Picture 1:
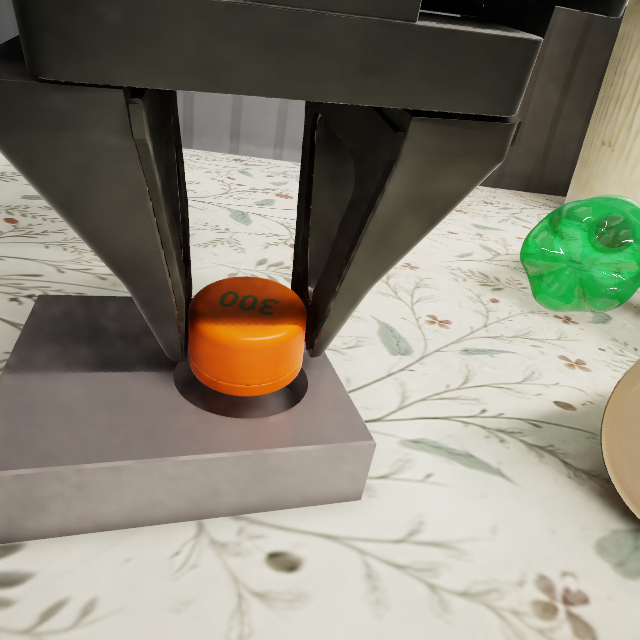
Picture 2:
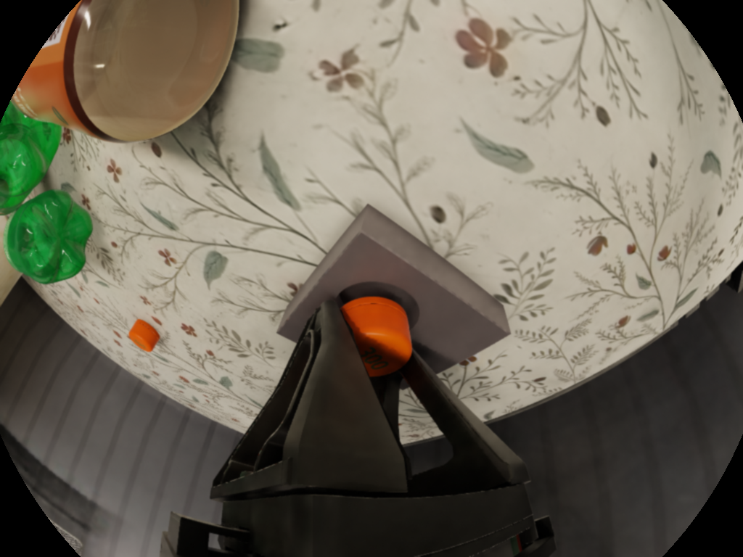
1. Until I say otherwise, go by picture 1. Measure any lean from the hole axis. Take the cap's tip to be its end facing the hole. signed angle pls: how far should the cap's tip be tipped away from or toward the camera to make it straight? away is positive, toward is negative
-9°
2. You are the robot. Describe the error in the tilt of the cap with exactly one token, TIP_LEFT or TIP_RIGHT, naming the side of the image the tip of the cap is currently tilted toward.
TIP_RIGHT
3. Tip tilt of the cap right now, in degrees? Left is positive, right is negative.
-3°
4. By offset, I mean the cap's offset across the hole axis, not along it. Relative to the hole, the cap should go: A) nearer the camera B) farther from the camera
A
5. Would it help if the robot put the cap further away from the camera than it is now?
No
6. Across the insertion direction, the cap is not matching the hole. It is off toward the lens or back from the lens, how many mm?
Back from the lens, 1.9 mm.
